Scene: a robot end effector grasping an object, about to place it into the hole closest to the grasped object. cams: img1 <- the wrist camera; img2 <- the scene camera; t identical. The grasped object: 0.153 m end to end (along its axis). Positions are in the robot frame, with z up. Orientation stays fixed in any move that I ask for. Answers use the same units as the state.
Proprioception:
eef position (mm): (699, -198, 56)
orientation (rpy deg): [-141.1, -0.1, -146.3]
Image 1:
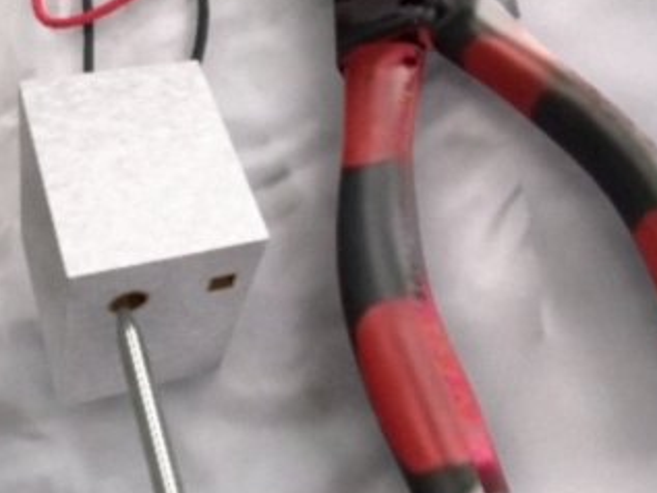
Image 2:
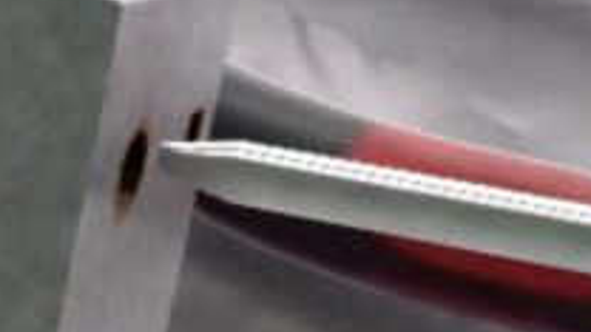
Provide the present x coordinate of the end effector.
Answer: 699
